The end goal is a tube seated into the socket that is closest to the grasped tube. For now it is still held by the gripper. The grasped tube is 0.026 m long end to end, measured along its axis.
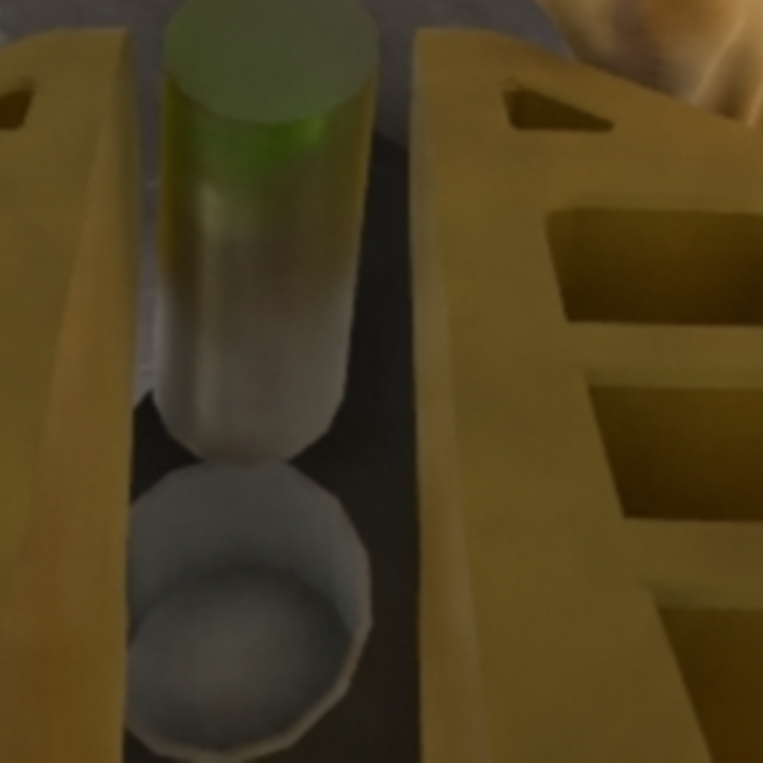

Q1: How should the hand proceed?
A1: Swing the tube's tail end 6° left and 6° to the near side, pivoting on its leading end. Move the tube 2.7 mm left and 7.2 mm to the near side. Then push it straight in.

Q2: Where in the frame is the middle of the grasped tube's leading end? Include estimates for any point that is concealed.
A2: (248, 379)

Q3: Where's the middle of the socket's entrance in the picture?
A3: (226, 599)

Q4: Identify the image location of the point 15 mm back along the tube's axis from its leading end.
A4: (258, 199)

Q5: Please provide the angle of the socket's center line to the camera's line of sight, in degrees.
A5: 26

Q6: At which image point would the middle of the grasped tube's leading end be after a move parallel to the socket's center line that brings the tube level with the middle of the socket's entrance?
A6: (257, 478)

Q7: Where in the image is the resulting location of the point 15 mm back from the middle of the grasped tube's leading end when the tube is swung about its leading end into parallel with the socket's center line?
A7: (234, 224)
